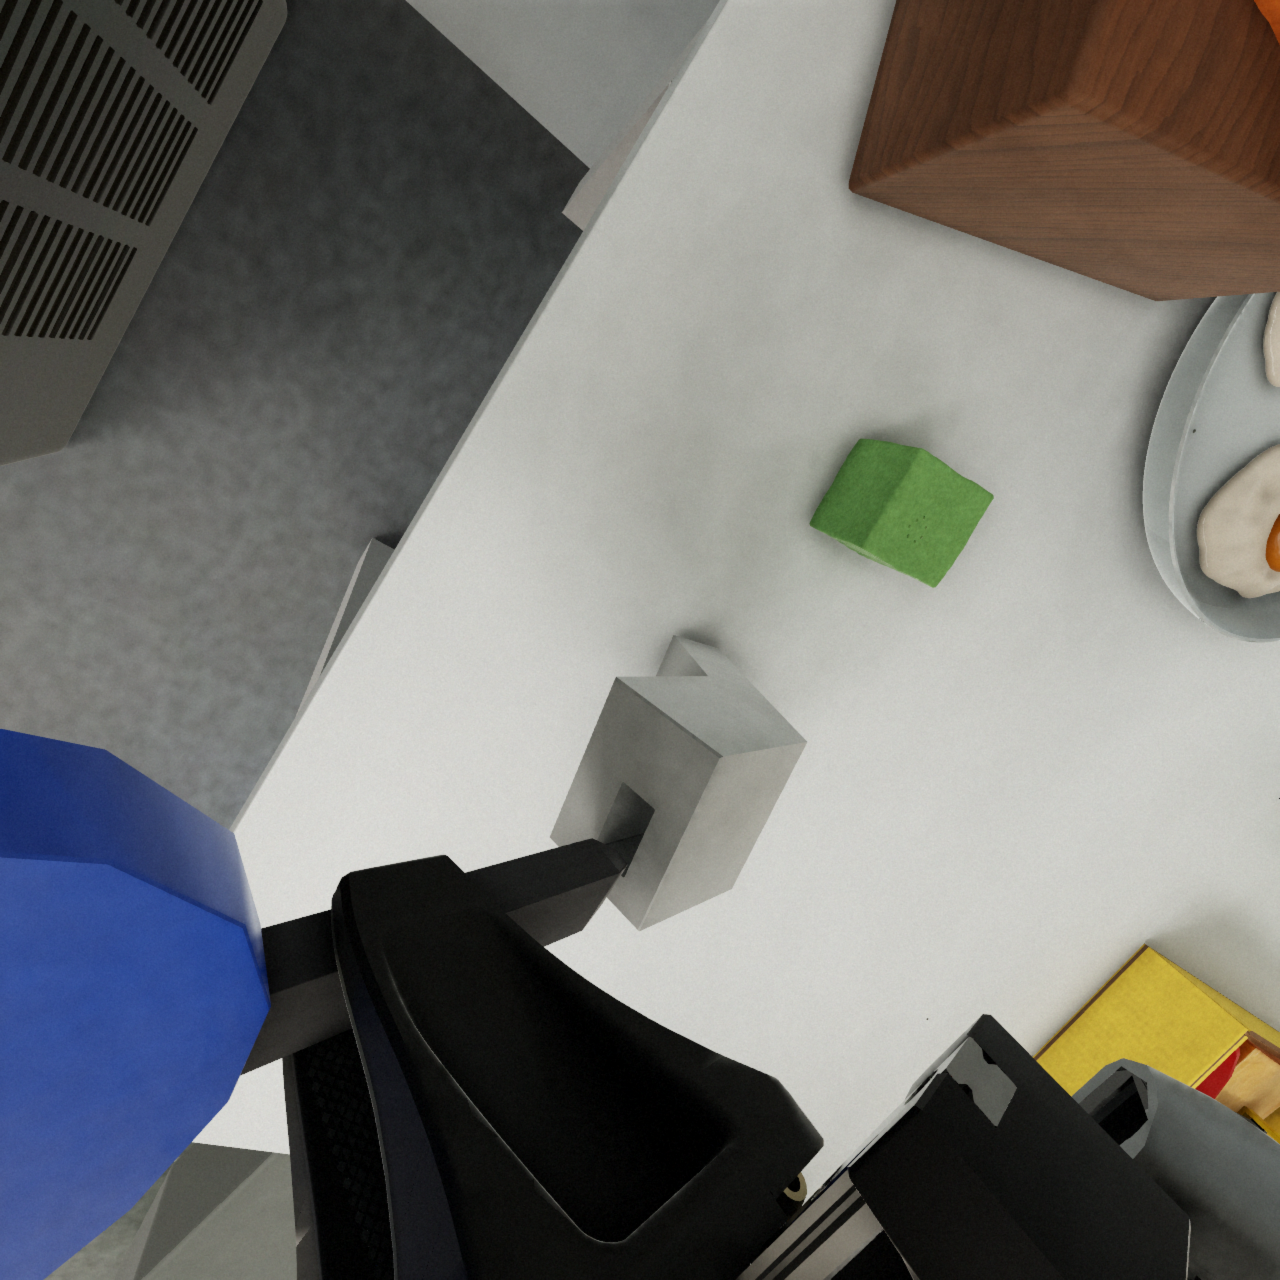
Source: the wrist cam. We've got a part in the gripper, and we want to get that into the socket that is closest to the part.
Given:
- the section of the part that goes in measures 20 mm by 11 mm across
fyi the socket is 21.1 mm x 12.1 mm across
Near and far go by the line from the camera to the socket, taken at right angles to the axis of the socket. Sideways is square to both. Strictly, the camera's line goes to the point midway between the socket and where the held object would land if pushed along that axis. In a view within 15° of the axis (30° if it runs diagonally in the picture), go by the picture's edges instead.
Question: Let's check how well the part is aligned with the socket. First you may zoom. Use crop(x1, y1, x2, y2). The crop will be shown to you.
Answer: crop(470, 750, 730, 1010)
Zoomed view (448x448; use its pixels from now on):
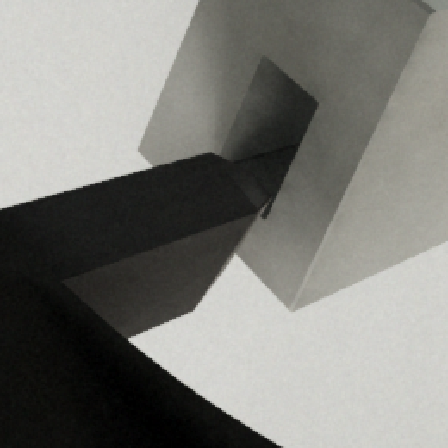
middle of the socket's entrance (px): (264, 137)
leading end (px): (239, 218)
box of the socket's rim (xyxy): [213, 53, 319, 221]
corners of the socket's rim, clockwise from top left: (263, 53), (319, 103), (265, 221), (213, 168)
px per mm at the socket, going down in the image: 7.0
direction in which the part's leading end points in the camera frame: [0.63, 0.04, 0.78]
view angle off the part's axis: 44 deg
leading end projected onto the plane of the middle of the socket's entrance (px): (266, 208)
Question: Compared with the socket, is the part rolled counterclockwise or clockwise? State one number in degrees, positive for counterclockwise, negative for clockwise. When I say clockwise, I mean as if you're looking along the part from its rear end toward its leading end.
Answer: -8
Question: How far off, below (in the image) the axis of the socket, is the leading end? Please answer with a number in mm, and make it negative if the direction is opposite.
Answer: 10
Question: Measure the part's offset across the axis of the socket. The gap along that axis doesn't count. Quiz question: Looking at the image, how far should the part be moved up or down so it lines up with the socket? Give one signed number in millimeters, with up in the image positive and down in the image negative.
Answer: +10 mm
